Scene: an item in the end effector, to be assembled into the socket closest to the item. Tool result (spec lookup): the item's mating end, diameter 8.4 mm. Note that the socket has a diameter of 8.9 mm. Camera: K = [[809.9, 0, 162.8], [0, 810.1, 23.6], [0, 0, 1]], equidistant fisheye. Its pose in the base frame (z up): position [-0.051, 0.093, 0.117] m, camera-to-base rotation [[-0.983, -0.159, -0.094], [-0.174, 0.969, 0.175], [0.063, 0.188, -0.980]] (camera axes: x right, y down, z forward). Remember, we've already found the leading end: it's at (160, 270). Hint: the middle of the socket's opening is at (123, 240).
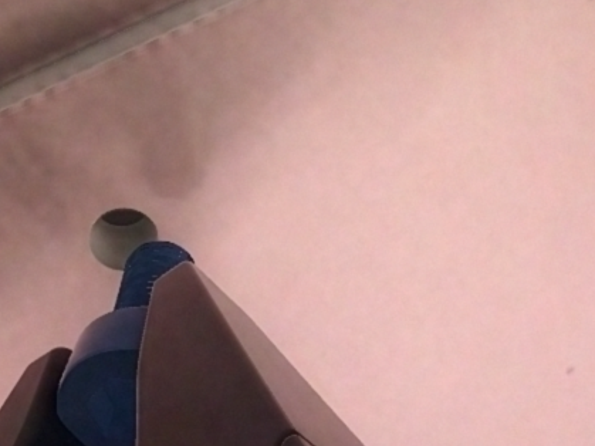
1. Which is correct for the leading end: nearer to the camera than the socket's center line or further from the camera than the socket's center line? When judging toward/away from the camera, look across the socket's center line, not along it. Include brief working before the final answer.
Leading end at (160, 270), socket at (123, 240)
Gap along the axis ≈ 11.8 mm
Pushed straight in, it lands at (155, 228)
Its miss has a component of 9.6 px nearer to the camera
Scale that way ≈ 6.85 px/mm
Offset = 9.6 / 6.85 = 1.4 mm
So: Nearer
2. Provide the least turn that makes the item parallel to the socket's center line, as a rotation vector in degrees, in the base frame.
[-1, -9, 0]
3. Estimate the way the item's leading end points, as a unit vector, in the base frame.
[-0.15, 0.01, -0.99]
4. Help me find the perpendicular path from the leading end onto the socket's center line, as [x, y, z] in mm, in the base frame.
[3.8, 2.4, 0.0]
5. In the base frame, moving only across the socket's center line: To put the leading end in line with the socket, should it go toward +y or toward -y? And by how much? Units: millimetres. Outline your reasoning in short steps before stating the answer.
Move to the right ≈ -4.2 mm, along [-0.97, -0.24, 0.00]
Move further from the camera ≈ 1.4 mm, along [-0.24, 0.97, 0.00]
y: -4.2 × -0.24 + 1.4 × 0.97 = 2.4 mm
So: 2.4 mm +y
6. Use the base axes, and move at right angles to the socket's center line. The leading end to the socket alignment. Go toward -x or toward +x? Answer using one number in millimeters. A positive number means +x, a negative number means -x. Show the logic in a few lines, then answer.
Move to the right ≈ -4.2 mm, along [-0.97, -0.24, 0.00]
Move further from the camera ≈ 1.4 mm, along [-0.24, 0.97, 0.00]
x: -4.2 × -0.97 + 1.4 × -0.24 = 3.7 mm
So: 3.7
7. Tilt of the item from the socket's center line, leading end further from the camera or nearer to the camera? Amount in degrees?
3° further
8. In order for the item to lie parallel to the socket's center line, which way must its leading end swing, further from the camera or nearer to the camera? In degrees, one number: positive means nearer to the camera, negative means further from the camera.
3
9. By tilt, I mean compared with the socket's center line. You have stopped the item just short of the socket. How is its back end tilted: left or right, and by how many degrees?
Left, 8°
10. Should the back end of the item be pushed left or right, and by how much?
Right, 8°
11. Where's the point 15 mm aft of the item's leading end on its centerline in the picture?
(147, 335)
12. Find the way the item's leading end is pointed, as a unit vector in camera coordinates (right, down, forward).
[0.08, -0.15, 0.99]
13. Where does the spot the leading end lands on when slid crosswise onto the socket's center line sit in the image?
(125, 284)
